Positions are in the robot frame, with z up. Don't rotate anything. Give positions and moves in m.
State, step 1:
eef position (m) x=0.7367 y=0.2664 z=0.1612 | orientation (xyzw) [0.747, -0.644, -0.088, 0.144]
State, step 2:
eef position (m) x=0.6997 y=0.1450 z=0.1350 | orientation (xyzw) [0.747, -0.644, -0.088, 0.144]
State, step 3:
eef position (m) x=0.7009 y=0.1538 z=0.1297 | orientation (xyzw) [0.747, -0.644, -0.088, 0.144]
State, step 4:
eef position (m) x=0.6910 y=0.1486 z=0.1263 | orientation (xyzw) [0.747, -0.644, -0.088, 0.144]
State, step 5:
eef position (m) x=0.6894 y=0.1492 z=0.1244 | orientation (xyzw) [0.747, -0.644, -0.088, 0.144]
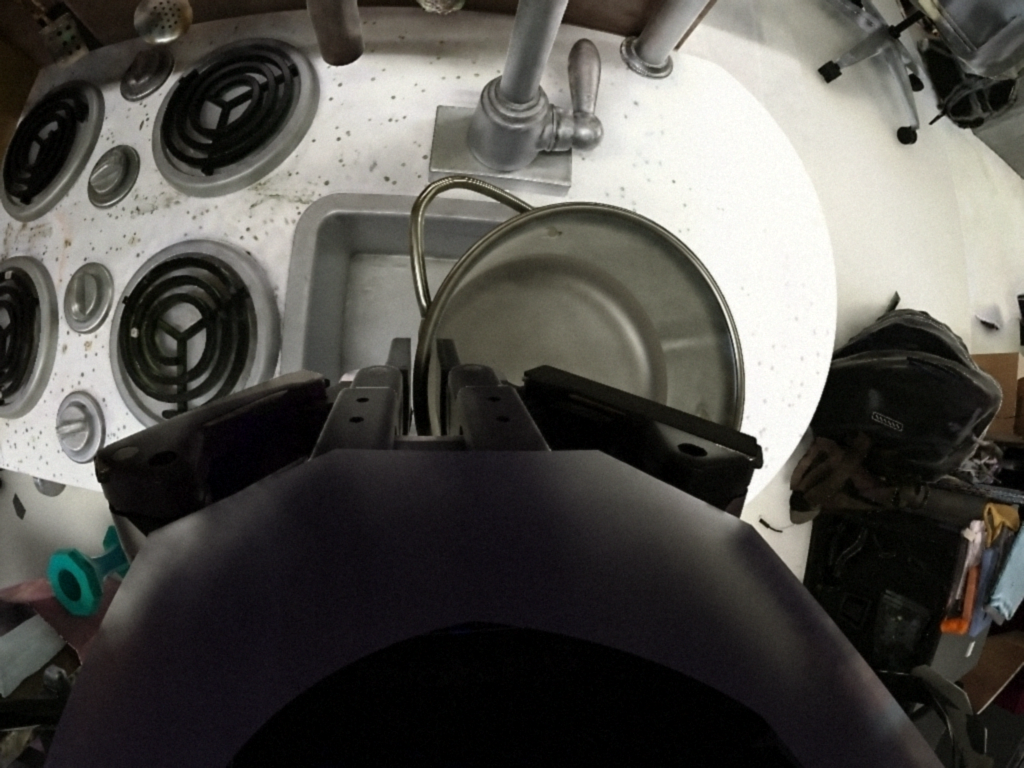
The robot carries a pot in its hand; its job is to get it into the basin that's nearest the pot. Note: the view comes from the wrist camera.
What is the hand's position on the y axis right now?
0.1492 m
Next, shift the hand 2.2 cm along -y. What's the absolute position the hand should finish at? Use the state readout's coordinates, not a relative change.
x=0.6894 y=0.1272 z=0.1244
